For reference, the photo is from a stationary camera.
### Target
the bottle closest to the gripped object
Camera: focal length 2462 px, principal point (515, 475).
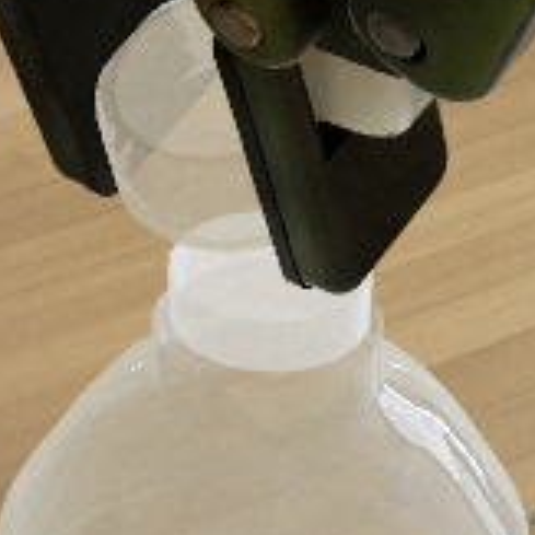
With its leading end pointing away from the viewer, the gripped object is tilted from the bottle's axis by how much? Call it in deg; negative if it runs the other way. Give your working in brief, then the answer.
If it were straight, the gripped object would be seen about 60° from end-on
It's seen about 43° from end-on
Its top leans 60 - 43 = 17° toward the viewer, so its leading end points away from the viewer
Final answer: 17
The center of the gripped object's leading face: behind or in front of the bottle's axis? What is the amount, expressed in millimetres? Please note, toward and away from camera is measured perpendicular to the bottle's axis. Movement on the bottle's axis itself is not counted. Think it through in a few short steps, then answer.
Leading end at (245, 148), bottle at (270, 264)
Gap along the axis ≈ 12.8 mm
Pushed straight on, it lands at (245, 251)
Its miss has a component of 11.7 px away from the viewer
Scale that way ≈ 5.07 px/mm
Offset = 11.7 / 5.07 = 2.3 mm
Final answer: 2.3 mm behind
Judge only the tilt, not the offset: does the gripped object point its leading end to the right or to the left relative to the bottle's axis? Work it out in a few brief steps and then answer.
Leading end at (245, 148)
10 mm back along its center line: (225, 83)
If it were straight, that would be at (246, 63)
The difference has a component of 20.5 px to the left
At about 9.89 px/mm, that's 20.5 / 9.89 = 2.1 mm
Its top leans asin(2.1 / 10) = 12° that way, so its leading end points to the right
Final answer: Right
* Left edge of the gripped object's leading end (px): (115, 163)
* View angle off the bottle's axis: 57°
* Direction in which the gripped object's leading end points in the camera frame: [0.12, 0.55, 0.83]
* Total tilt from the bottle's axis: 22°
